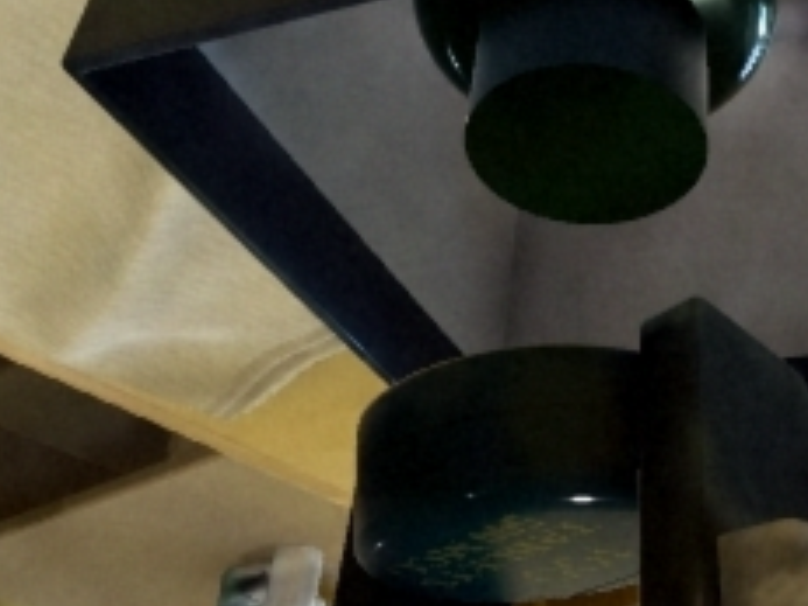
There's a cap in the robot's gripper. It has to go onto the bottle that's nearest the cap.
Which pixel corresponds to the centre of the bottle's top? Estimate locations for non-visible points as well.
(585, 151)
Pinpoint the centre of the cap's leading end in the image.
(536, 420)
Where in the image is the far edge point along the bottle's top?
(579, 224)
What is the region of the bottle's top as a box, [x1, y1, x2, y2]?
[464, 64, 707, 224]
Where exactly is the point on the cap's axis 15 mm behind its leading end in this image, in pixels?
(546, 552)
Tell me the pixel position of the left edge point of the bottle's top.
(462, 141)
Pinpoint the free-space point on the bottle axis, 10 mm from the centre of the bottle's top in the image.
(581, 214)
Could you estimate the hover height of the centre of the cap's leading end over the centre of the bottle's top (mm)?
35 mm
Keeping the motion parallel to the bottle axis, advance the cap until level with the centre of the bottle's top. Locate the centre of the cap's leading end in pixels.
(556, 176)
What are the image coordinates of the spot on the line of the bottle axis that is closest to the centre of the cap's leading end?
(569, 399)
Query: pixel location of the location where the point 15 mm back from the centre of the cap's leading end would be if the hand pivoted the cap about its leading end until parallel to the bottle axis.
(525, 549)
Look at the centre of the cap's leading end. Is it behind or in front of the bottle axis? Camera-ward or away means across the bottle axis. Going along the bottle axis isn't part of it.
Behind
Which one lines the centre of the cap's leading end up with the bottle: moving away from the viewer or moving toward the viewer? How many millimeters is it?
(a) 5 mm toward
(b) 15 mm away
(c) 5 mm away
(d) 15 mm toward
a
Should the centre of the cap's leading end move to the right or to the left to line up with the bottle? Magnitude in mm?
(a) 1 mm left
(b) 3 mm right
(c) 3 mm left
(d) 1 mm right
b
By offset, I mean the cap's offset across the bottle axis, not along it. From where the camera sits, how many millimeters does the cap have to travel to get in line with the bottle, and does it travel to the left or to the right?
3 mm, to the right
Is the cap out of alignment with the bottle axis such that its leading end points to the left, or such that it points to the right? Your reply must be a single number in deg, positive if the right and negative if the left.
-9
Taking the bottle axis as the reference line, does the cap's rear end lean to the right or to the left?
Right
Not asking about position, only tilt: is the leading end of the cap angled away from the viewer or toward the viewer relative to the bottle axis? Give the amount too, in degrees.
Toward, 4°
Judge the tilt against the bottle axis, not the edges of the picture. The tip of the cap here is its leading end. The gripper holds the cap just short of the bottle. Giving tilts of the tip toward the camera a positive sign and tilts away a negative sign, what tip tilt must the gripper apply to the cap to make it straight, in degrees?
-4°
